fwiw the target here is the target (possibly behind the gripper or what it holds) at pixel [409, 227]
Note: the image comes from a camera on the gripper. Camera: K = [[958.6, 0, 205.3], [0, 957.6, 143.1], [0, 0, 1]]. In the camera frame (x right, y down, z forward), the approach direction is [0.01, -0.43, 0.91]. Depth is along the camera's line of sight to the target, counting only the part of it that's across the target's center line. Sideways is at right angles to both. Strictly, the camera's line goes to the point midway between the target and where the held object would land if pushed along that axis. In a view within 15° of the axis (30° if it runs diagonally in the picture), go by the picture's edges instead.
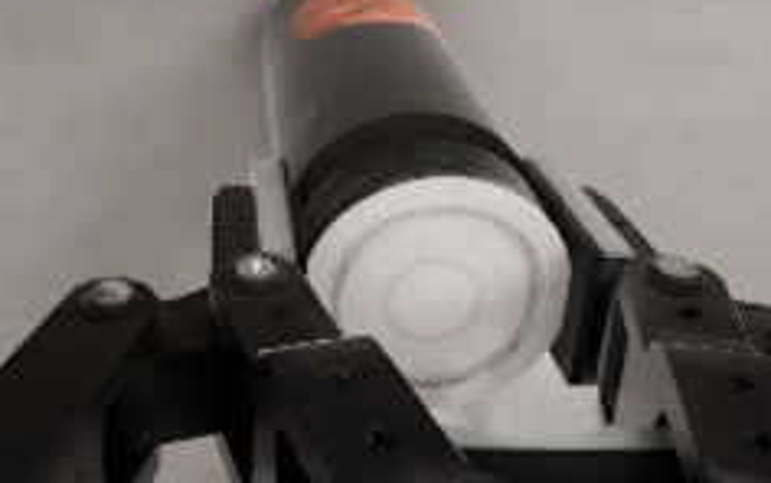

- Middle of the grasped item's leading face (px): (415, 254)
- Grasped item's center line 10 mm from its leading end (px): (429, 290)
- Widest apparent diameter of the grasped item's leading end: 258 px
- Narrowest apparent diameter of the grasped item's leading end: 214 px
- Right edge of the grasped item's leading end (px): (541, 213)
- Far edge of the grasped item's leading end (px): (449, 351)
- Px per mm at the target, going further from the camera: 5.4
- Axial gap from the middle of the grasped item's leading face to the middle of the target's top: 2 mm
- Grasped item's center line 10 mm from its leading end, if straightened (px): (428, 290)
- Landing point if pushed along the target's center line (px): (413, 246)
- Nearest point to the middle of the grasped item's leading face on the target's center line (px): (411, 235)

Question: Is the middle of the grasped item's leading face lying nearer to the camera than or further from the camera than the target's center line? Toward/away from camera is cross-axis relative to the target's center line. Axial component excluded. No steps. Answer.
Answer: Further

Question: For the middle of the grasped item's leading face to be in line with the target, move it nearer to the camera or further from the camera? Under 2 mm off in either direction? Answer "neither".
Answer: Nearer
